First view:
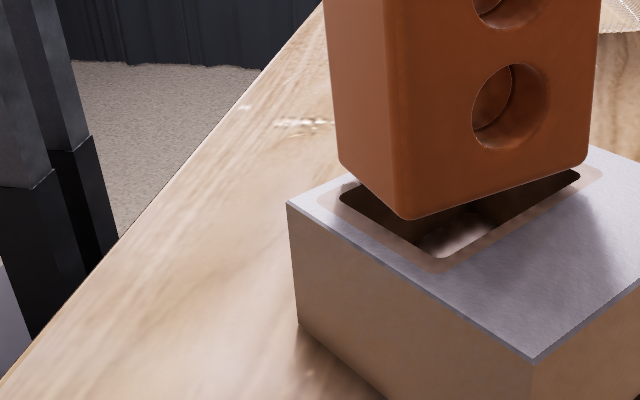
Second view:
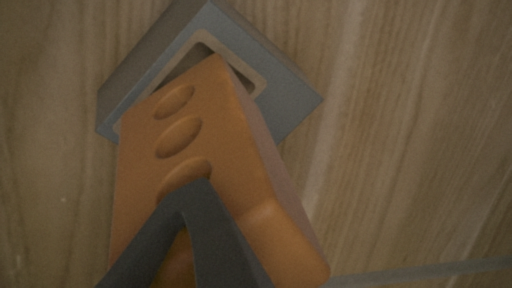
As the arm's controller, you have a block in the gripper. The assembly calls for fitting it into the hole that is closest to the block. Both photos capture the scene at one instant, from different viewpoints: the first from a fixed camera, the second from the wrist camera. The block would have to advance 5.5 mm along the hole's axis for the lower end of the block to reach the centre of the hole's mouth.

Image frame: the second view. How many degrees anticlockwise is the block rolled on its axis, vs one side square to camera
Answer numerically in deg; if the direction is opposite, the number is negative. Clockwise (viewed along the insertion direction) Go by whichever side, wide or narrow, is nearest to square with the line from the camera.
26
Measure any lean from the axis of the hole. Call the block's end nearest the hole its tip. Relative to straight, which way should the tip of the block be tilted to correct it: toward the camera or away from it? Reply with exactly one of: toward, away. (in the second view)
toward
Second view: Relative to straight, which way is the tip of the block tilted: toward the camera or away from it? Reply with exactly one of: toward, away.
away
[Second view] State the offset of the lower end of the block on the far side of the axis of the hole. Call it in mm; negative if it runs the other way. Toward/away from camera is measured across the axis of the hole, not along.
-0.6
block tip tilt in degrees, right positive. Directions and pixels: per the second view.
2
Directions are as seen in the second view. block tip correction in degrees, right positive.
-2
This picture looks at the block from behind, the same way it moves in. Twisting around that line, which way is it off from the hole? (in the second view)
Clockwise.
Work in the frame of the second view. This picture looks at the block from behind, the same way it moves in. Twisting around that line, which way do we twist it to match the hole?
Counterclockwise.
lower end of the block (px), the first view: x=458, y=167
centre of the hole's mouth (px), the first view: x=460, y=186
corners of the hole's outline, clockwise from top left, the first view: x=334, y=197, x=475, y=130, x=585, y=175, x=440, y=261
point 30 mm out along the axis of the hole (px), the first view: x=465, y=81
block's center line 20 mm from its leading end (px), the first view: x=458, y=96
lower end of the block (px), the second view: x=191, y=110
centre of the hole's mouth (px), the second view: x=191, y=106
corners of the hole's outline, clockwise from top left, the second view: x=198, y=39, x=257, y=86, x=184, y=163, x=122, y=125
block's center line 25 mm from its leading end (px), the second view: x=196, y=137
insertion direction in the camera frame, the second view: [-0.24, -0.55, 0.80]
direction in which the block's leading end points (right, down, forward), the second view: [-0.20, -0.52, 0.83]
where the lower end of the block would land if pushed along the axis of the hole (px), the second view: x=189, y=105
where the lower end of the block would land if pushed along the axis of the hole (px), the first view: x=458, y=185
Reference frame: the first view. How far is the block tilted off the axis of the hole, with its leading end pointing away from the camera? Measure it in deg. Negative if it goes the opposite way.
-2
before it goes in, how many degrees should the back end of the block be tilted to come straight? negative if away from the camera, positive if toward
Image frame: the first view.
+2°
